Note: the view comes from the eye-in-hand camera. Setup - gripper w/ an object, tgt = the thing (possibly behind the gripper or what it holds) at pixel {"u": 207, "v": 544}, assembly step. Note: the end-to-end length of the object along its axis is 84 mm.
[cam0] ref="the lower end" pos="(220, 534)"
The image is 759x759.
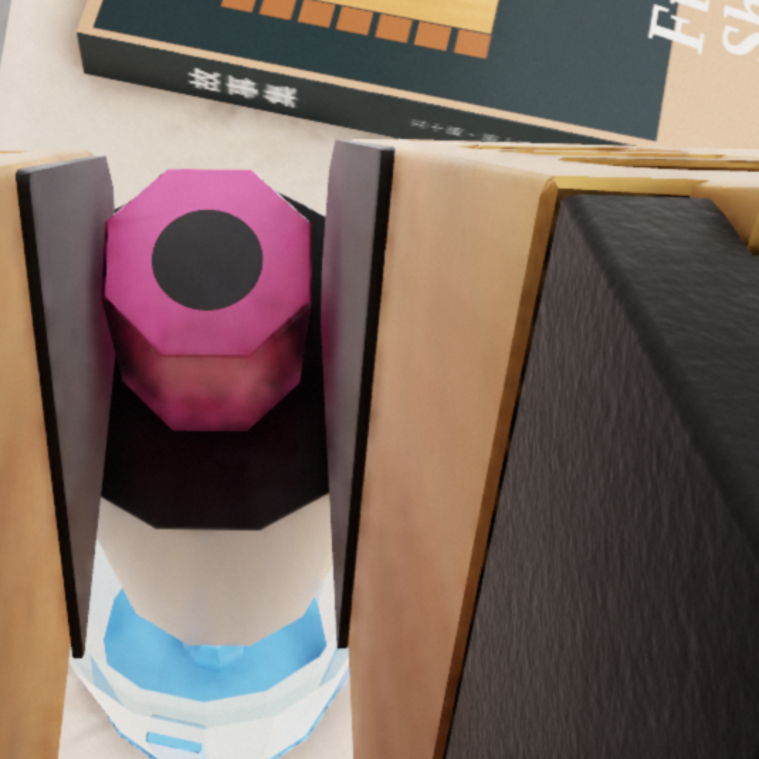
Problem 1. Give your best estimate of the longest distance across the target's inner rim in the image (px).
310
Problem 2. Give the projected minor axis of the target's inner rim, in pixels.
296
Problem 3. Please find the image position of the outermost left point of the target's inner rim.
(50, 553)
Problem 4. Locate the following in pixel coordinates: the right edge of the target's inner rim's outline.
(364, 534)
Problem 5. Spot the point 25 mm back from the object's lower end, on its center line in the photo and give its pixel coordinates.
(218, 486)
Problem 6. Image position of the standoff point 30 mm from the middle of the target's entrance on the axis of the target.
(201, 474)
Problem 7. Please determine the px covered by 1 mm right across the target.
6.8
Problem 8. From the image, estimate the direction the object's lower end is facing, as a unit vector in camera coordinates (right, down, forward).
[0.02, 0.27, 0.96]
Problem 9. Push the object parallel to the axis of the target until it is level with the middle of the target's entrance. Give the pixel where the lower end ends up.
(221, 541)
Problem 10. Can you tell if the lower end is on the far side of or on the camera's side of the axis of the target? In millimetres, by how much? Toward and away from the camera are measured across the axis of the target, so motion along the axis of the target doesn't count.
0 mm
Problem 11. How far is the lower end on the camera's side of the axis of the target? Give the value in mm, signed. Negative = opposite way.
0
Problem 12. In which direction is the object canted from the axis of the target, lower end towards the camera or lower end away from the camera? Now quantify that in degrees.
3.4 degrees away
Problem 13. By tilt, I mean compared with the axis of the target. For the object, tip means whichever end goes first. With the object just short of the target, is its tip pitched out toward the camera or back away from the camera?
Back away from the camera
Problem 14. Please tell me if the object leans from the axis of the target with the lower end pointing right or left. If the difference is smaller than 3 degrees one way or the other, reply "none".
none
